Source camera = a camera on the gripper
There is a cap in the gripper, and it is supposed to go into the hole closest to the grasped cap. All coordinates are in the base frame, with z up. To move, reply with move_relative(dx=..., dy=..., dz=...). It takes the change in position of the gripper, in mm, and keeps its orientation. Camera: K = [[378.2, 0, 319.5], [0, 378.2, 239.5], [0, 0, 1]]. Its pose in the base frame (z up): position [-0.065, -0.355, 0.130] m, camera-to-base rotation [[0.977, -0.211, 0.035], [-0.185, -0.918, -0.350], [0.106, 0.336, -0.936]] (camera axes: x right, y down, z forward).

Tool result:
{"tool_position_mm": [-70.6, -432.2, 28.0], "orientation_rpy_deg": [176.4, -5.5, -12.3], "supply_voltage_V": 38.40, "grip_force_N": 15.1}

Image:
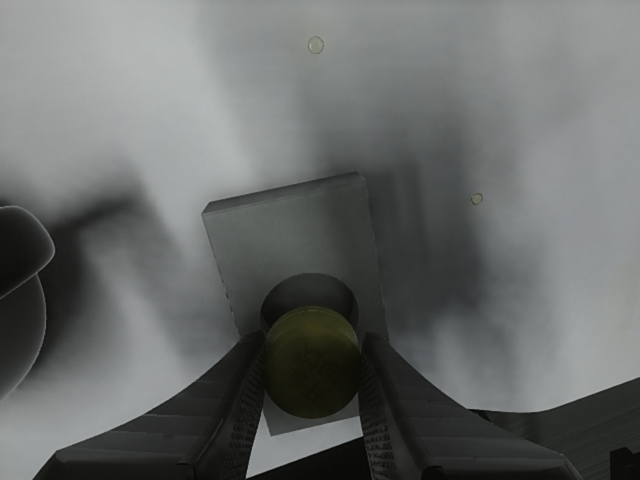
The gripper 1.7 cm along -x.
move_relative(dx=-17.0, dy=0.0, dz=0.0)

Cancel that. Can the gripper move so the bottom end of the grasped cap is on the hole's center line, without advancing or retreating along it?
move_relative(dx=1.6, dy=7.9, dz=0.0)
